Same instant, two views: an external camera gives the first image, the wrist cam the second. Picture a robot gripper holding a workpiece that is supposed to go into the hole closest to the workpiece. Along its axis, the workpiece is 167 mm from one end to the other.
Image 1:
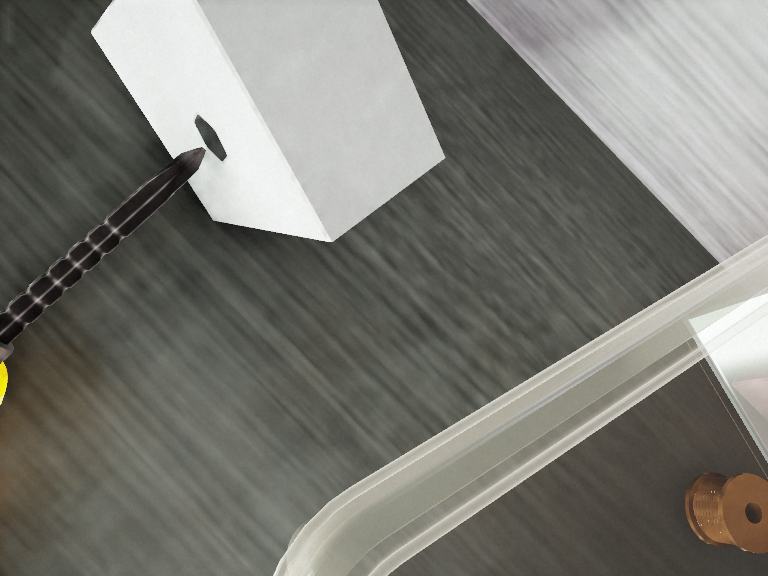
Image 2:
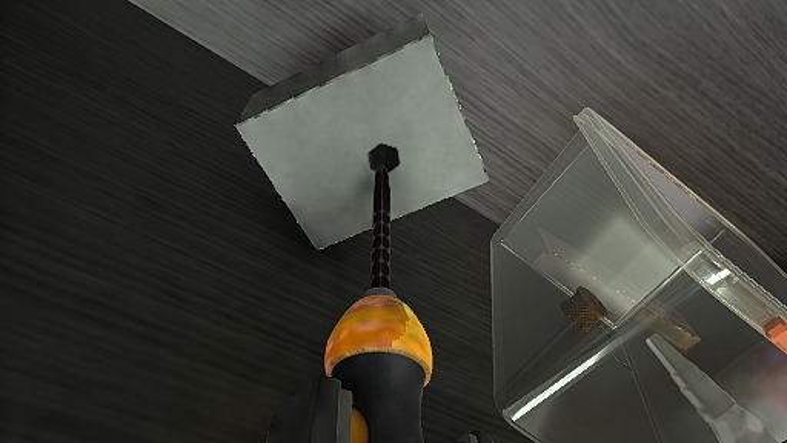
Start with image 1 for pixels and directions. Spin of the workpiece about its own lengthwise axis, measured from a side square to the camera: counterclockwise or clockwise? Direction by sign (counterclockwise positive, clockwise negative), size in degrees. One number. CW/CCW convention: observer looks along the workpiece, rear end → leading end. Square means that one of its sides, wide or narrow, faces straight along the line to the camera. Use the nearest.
-21
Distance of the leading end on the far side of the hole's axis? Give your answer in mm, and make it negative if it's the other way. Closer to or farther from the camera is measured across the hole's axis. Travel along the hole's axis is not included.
+1.3
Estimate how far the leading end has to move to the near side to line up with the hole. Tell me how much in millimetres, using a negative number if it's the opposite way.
+1.3
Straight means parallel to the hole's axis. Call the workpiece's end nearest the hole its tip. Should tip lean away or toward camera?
away
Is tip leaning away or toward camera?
toward
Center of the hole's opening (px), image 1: [210, 138]
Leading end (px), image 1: [204, 148]
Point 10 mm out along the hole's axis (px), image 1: [171, 161]
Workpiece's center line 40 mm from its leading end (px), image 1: [60, 277]
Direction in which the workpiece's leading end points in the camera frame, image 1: [0.68, -0.71, 0.19]
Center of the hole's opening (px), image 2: [383, 158]
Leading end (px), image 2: [382, 165]
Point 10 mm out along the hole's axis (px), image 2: [384, 171]
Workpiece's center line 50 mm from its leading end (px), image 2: [380, 278]
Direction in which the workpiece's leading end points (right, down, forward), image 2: [0.00, -0.70, 0.71]
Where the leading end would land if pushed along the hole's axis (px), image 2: [382, 163]
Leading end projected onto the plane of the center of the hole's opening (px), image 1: [211, 143]
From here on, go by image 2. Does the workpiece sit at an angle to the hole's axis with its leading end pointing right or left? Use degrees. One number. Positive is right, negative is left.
+2
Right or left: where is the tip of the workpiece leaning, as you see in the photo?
right
